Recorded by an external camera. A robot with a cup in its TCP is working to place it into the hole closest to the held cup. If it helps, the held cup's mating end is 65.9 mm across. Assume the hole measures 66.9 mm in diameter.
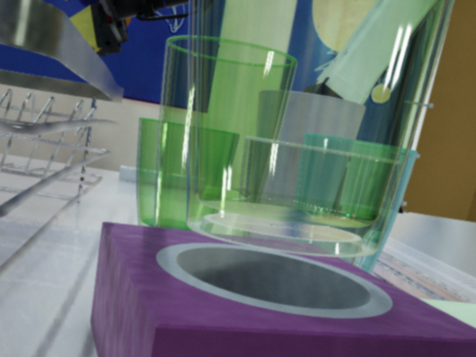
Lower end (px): (279, 237)
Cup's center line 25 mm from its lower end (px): (291, 158)
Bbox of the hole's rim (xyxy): [175, 247, 370, 308]
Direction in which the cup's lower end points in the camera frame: [-0.12, 0.97, 0.20]
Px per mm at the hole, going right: 2.9
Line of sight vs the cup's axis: 82°
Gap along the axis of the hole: 14.8 mm
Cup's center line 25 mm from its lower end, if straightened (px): (295, 158)
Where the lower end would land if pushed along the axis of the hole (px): (270, 281)
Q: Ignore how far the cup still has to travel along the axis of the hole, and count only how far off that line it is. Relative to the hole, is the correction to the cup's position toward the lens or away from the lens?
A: Away from the lens
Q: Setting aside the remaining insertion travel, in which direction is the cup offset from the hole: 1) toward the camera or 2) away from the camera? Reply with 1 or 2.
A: 1
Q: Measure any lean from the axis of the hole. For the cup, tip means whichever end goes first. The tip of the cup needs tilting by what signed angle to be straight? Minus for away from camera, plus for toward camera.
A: -2°
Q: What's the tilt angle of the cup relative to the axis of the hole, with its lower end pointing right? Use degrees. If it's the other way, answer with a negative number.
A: 3
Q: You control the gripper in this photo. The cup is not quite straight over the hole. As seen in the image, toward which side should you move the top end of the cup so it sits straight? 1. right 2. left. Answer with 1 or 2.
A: 1
